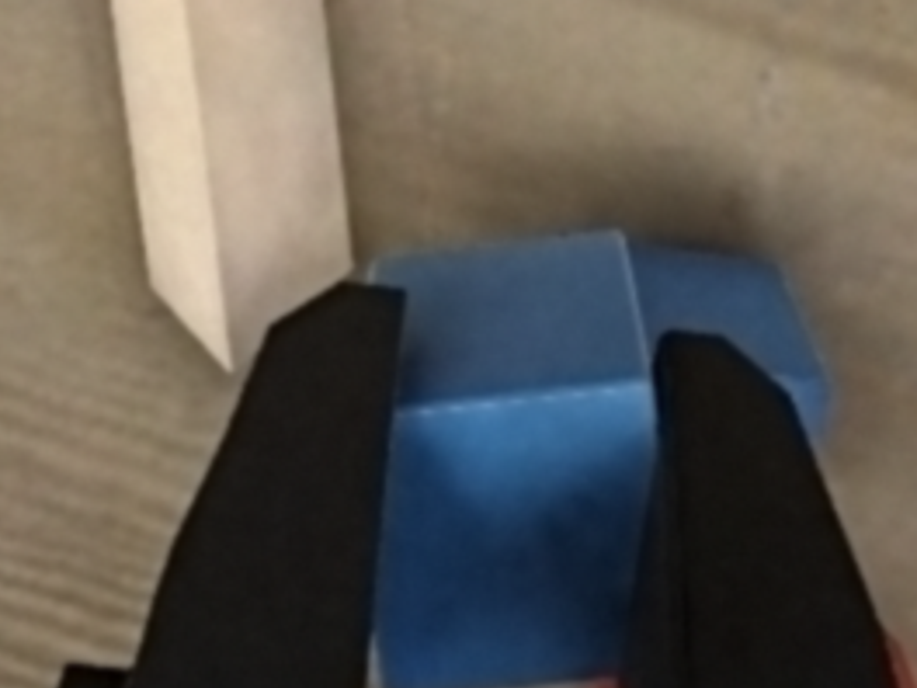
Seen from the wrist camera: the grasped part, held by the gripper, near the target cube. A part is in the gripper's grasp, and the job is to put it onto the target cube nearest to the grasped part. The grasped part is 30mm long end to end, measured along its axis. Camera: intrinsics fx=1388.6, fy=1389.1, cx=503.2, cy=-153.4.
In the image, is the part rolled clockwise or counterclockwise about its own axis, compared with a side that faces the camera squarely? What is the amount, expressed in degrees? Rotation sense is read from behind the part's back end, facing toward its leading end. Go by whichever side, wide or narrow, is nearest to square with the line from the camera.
6° counterclockwise

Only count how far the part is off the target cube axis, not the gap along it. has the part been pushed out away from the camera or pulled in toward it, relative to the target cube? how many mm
pulled in toward the camera, 18.0 mm

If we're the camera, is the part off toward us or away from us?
toward us

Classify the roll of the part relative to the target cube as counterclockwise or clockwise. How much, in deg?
16° counterclockwise

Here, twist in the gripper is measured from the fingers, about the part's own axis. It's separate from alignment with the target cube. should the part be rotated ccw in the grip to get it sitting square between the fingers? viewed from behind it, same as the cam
no

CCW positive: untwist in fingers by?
-14°

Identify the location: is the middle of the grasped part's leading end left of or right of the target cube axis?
left

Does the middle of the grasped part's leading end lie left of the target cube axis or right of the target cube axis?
left

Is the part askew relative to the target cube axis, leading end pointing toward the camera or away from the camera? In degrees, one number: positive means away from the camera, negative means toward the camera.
0

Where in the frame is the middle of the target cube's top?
(679, 488)

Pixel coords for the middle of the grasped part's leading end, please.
(512, 363)

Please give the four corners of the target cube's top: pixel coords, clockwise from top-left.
(571, 347), (834, 382), (783, 624), (528, 592)

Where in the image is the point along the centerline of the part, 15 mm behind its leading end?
(513, 446)

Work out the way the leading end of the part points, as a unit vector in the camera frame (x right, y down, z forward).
[0.00, -0.17, 0.99]

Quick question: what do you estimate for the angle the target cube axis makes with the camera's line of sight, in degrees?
35

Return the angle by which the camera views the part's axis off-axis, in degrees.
30

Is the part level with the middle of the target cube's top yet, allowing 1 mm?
yes

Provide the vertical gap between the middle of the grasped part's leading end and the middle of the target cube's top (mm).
0.8

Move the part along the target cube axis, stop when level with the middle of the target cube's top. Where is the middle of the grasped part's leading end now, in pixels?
(511, 359)

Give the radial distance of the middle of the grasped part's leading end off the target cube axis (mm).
24.3
